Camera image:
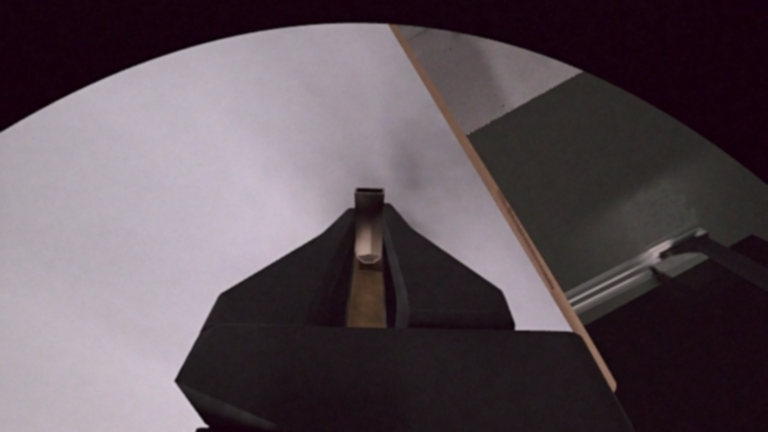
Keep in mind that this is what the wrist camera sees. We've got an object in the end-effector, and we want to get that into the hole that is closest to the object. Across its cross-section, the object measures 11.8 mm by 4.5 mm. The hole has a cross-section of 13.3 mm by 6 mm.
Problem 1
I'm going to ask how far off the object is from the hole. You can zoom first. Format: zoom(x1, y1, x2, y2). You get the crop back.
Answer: zoom(320, 170, 430, 280)
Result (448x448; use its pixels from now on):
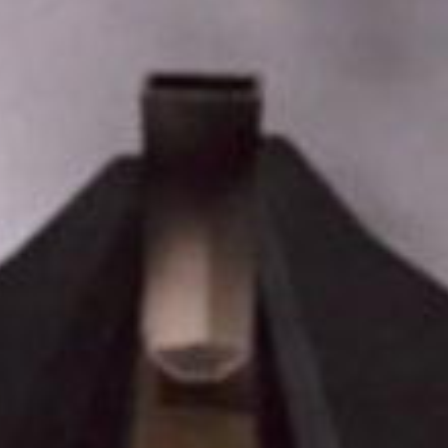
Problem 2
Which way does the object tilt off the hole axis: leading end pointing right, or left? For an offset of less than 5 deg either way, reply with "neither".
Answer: right
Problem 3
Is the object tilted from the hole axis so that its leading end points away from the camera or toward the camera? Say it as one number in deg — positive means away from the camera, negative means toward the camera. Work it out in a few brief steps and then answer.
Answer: Leading end at (198, 366)
30 mm back along its center line: (201, 147)
If it were straight, that would be at (245, 206)
The difference has a component of 52.5 px away from the camera
At about 7.92 px/mm, that's 52.5 / 7.92 = 6.6 mm
Its rear end leans asin(6.6 / 30) = 13° that way, so its leading end points toward the camera
Answer: -13
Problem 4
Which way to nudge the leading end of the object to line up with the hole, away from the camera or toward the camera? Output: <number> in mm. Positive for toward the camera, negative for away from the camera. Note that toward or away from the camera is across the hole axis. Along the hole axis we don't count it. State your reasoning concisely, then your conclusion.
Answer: Leading end at (198, 366), hole at (214, 388)
Gap along the axis ≈ 5.2 mm
Pushed straight in, it lands at (192, 389)
Its miss has a component of 6.8 px toward the camera
Scale that way ≈ 7.51 px/mm
Offset = 6.8 / 7.51 = 0.9 mm
Answer: -0.9
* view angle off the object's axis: 46 deg
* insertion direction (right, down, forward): [-0.19, 0.61, 0.77]
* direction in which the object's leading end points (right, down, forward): [-0.04, 0.81, 0.59]
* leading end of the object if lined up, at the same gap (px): (222, 366)
